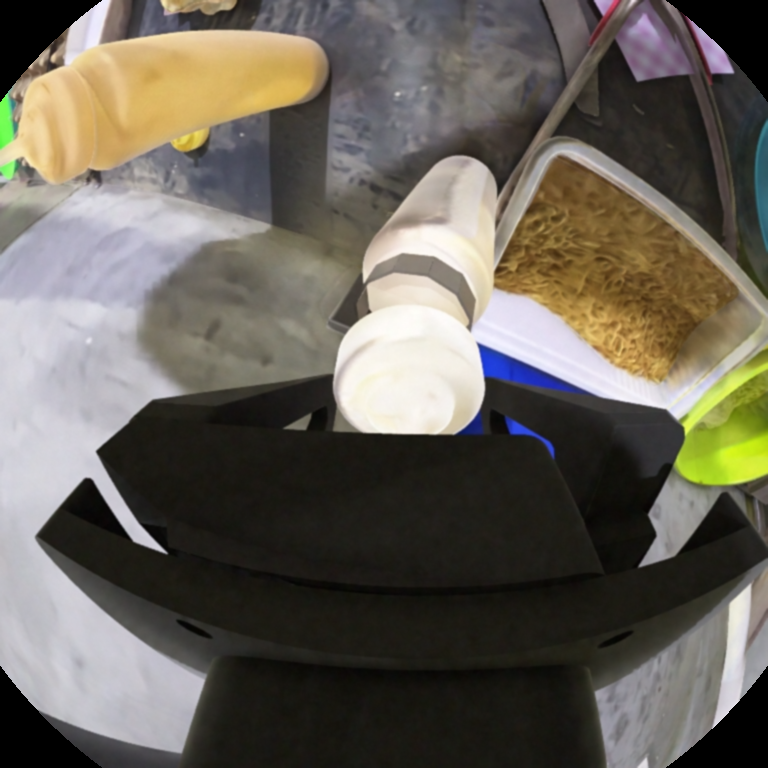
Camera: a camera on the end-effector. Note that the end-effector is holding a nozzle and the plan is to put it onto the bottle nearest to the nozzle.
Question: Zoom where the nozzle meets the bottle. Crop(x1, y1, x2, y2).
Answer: crop(270, 230, 560, 520)
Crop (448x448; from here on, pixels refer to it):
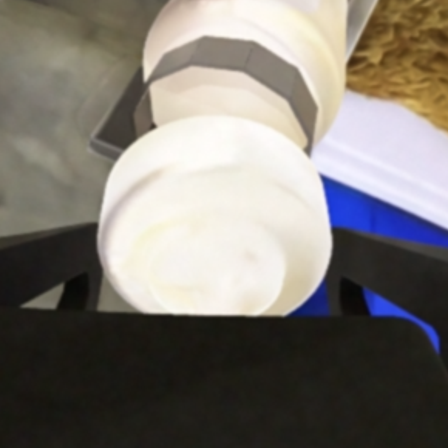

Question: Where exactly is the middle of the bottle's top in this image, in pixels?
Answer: (217, 144)

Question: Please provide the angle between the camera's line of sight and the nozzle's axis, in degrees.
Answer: 44

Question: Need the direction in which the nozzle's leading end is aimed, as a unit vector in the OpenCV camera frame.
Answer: [0.05, -0.73, 0.68]

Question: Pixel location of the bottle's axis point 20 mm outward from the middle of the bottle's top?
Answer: (197, 197)

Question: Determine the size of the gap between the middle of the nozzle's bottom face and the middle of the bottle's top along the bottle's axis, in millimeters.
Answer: 19.2

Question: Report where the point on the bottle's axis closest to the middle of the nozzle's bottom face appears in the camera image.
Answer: (198, 194)

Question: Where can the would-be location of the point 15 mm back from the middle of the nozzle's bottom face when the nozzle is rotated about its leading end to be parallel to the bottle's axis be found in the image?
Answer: (199, 259)

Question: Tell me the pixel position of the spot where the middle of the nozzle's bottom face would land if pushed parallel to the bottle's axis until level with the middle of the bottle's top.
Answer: (232, 160)

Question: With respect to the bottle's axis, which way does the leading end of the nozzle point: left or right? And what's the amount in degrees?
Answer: 13 deg left

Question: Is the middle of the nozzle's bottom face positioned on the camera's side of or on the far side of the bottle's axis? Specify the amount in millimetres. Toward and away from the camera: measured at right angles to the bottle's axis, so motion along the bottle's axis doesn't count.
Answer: 3.6 mm to the far side

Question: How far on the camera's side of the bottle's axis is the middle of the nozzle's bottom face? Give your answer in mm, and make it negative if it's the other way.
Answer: -3.6

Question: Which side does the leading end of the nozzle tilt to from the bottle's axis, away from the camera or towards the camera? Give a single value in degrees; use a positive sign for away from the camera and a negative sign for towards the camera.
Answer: 7

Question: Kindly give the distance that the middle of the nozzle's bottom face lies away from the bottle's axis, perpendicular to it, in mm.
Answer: 6.3
